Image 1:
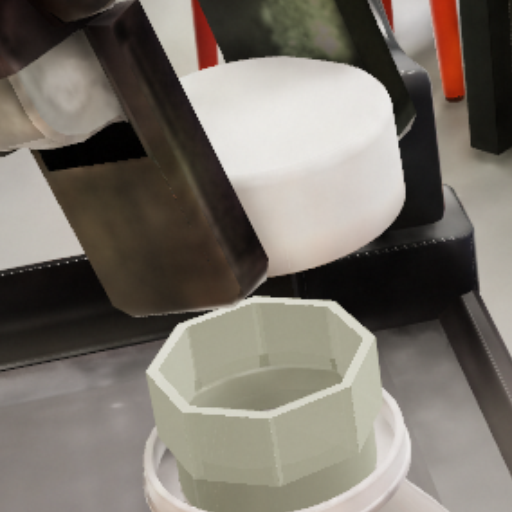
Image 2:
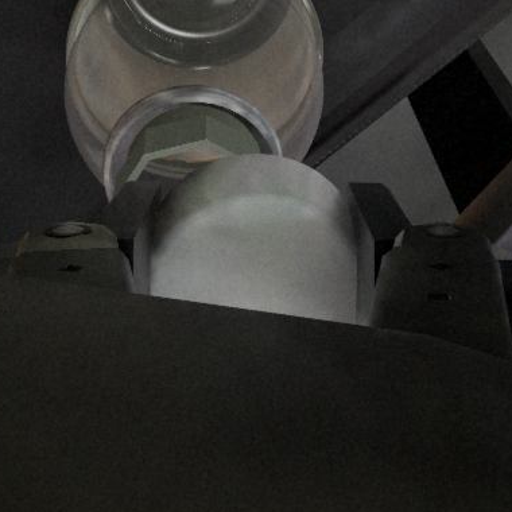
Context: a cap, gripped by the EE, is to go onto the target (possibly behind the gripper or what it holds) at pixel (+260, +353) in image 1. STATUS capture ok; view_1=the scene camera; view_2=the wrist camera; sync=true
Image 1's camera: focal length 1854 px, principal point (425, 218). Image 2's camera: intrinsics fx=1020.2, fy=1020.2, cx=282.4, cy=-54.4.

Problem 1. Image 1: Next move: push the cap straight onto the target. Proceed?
No. Shift the cap 4.1 mm left and 9.5 mm to the near side. Then guide it straight on.
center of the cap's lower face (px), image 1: (270, 208)
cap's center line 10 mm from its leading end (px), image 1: (259, 139)
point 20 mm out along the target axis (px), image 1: (238, 216)
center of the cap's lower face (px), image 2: (253, 247)
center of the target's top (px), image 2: (194, 212)
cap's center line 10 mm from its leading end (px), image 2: (255, 284)
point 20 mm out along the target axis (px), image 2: (192, 278)
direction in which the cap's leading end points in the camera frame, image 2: [-0.05, -0.28, 0.96]
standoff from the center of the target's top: 15.4 mm
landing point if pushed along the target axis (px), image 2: (250, 199)
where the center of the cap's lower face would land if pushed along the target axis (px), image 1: (286, 310)
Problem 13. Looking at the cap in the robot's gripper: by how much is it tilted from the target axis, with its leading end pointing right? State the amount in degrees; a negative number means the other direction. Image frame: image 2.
1
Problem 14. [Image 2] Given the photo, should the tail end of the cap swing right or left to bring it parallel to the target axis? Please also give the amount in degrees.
1° right
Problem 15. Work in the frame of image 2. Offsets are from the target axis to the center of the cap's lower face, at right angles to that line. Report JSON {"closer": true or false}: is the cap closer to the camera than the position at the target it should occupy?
{"closer": true}
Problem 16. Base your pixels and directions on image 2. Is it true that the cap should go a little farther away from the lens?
Yes
